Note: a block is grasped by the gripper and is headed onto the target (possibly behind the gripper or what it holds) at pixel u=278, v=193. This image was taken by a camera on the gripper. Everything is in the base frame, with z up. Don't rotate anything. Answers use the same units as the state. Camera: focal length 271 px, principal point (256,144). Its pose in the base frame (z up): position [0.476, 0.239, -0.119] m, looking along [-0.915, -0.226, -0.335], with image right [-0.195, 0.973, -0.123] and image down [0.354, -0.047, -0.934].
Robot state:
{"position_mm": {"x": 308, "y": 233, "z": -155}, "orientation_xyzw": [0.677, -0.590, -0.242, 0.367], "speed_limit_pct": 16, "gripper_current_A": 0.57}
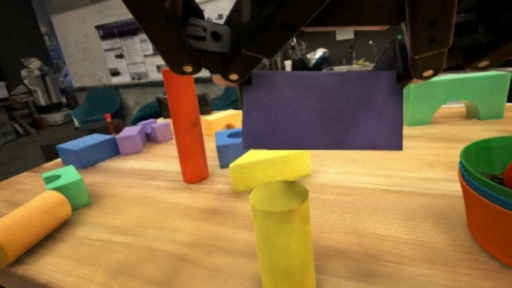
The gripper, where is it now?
{"x": 308, "y": 233, "z": -155}

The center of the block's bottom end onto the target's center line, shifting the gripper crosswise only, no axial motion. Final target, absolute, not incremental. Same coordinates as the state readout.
{"x": 312, "y": 213, "z": -155}
